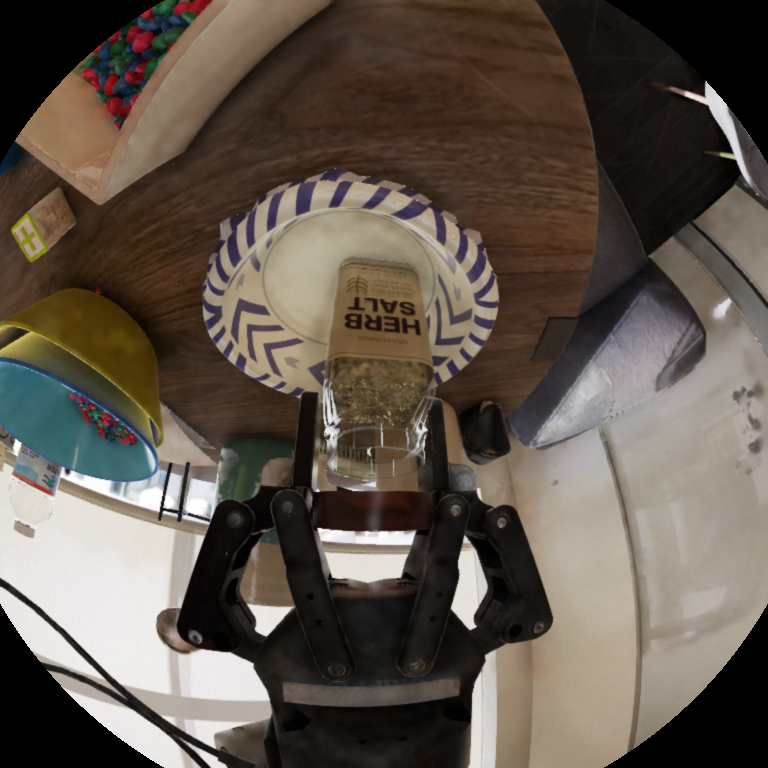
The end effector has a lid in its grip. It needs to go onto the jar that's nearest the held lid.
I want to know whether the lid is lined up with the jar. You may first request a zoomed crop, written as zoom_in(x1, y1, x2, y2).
zoom_in(280, 420, 470, 610)
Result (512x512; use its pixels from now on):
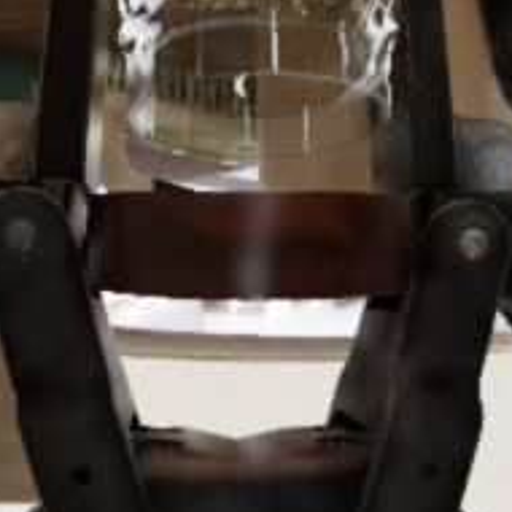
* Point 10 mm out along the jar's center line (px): (261, 190)
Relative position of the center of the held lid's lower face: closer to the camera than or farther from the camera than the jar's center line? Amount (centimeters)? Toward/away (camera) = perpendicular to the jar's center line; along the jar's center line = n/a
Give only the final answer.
0.07 cm closer
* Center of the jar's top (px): (260, 121)
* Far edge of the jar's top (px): (259, 159)
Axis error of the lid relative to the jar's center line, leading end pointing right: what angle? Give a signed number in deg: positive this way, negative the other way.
1
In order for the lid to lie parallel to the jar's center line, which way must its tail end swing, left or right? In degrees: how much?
1° right
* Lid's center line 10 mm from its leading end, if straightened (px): (249, 274)
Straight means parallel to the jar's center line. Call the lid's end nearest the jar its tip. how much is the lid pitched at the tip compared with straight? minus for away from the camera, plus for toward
+10°
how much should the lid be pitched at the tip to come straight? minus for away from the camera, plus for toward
-10°
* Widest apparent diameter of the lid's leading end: 322 px
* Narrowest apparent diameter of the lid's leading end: 20 px
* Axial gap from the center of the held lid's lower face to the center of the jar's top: 1.18 cm
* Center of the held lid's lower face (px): (248, 201)
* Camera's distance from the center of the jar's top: 11.6 cm
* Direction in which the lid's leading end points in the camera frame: [0.00, -0.91, 0.41]
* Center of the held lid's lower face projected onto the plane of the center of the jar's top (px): (247, 119)
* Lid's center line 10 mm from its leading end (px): (248, 275)
